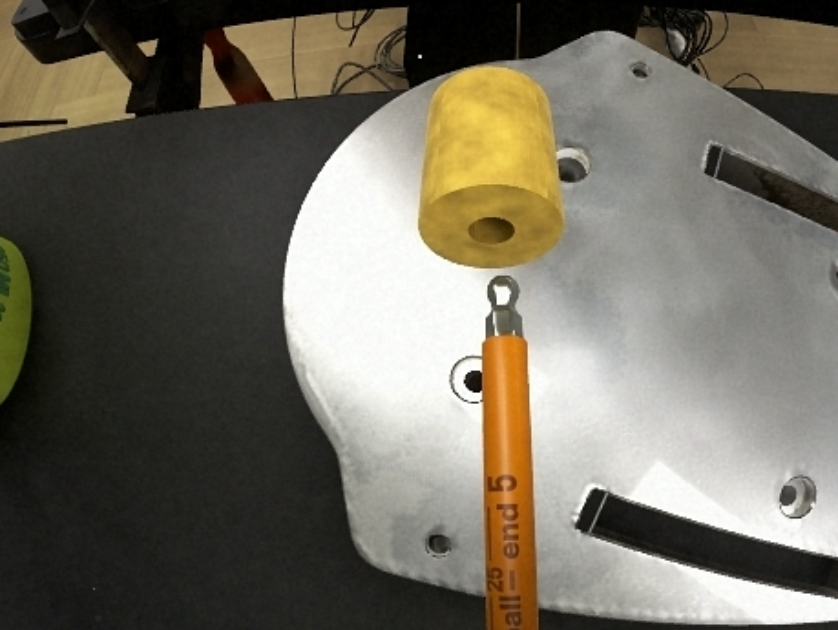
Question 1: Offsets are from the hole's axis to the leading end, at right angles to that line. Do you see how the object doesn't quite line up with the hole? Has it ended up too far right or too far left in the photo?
It's ended up too far right.

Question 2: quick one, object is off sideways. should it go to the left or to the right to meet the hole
to the left

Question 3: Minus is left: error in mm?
2 mm

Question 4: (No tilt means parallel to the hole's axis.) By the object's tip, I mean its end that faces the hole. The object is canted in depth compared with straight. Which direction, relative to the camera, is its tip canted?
Toward the camera

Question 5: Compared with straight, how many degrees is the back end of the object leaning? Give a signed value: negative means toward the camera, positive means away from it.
+5°
